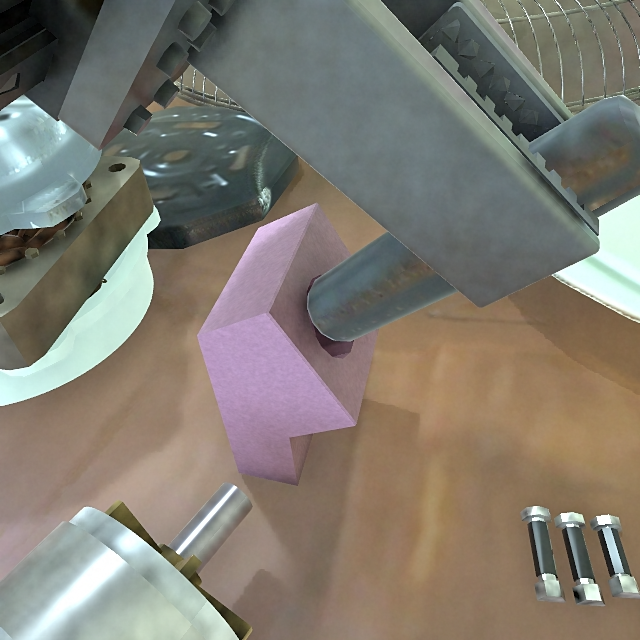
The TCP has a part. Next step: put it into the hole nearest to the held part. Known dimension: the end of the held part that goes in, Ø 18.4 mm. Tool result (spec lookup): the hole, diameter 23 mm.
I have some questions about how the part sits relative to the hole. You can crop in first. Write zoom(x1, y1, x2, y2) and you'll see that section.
zoom(260, 220, 490, 450)
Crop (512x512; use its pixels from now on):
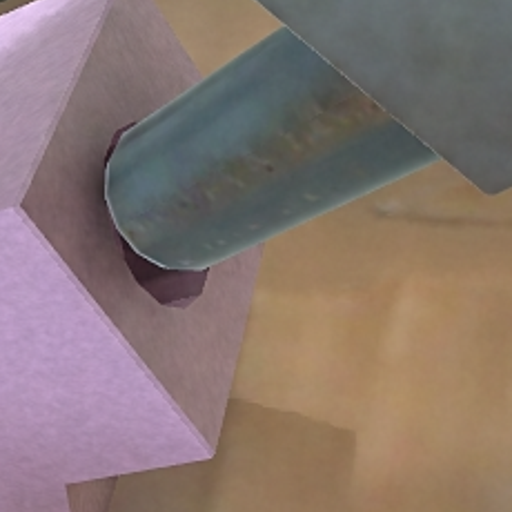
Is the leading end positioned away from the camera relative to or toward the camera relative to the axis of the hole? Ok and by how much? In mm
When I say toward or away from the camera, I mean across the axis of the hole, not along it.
4.2 mm toward
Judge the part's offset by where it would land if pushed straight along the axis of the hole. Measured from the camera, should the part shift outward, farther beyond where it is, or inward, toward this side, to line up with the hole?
Outward
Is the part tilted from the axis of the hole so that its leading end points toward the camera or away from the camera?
away
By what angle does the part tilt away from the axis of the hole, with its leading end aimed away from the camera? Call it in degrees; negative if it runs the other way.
14
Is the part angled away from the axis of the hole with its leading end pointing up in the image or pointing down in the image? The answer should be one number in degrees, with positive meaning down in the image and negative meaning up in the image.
9
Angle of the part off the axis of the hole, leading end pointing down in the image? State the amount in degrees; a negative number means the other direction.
9
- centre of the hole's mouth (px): [159, 214]
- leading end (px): [153, 206]
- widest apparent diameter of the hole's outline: 190 px
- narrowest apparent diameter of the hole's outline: 94 px
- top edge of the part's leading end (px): [126, 141]
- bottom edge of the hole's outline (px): [188, 307]
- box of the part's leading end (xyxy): [98, 141, 206, 272]
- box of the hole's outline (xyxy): [104, 123, 210, 307]
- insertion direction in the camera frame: [-0.82, 0.25, 0.51]
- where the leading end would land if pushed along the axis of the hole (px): [140, 210]
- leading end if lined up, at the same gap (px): [173, 210]
